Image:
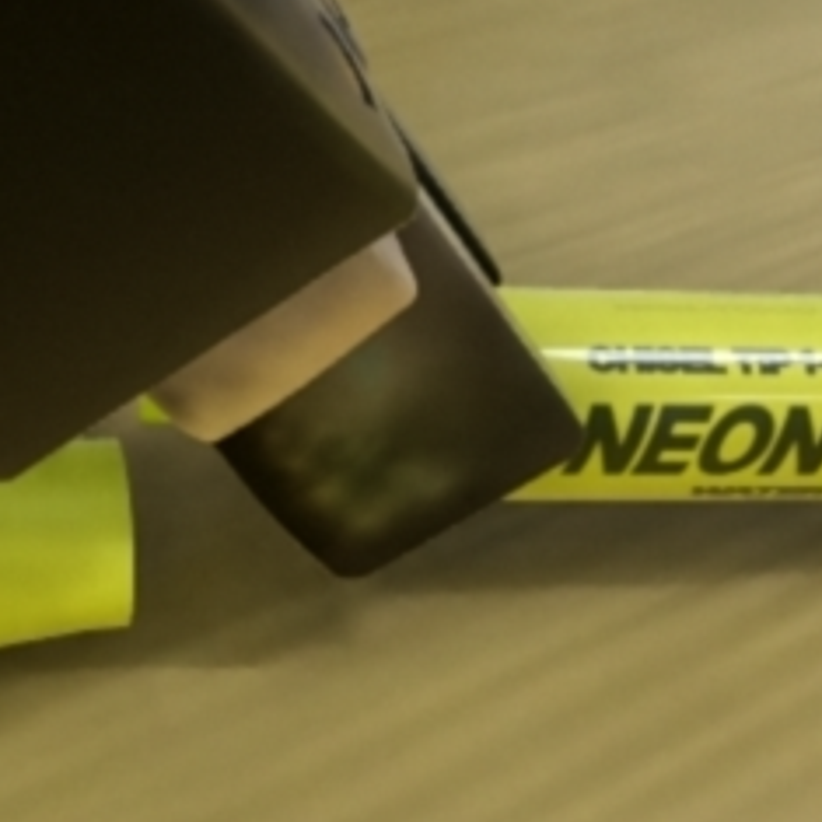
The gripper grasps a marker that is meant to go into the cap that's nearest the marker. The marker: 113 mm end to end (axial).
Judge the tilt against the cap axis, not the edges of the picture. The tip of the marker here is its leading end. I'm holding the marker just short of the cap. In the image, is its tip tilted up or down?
Up
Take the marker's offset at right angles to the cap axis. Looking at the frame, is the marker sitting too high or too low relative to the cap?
Too high
